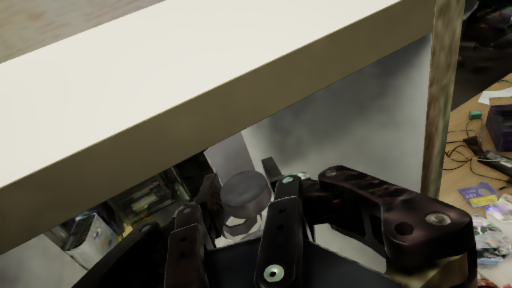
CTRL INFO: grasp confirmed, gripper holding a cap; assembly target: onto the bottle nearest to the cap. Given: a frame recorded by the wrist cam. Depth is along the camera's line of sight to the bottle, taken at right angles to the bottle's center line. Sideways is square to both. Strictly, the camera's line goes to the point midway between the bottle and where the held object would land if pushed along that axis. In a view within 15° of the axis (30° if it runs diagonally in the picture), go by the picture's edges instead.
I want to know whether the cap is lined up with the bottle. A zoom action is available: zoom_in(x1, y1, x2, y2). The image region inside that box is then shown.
zoom_in(220, 170, 320, 270)
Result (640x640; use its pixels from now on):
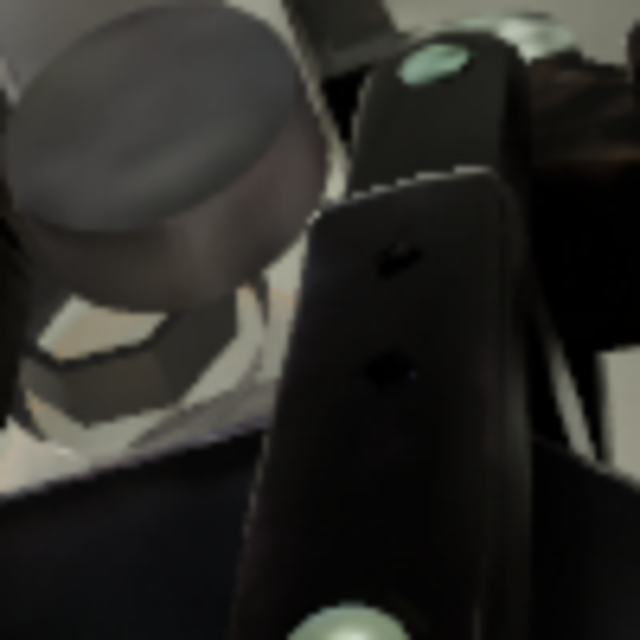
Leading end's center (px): [184, 191]
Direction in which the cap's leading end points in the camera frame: [0.29, 0.78, 0.56]
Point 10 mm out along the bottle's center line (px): [65, 196]
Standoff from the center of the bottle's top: 3.1 mm
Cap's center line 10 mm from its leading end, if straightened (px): [151, 115]
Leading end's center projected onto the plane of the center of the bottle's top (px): [194, 213]
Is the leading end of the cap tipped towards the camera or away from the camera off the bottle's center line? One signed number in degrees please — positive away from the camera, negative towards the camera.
0
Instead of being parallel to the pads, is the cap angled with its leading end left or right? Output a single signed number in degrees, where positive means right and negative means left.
2
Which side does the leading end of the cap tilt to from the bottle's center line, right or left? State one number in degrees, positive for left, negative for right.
-1
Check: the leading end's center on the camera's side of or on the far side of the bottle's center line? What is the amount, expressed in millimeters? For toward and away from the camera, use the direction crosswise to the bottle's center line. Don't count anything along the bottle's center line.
Far side, 1.2 mm
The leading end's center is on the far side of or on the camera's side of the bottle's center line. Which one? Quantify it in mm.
Far side, 1.2 mm
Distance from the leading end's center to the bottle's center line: 9.8 mm
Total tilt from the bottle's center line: 1°
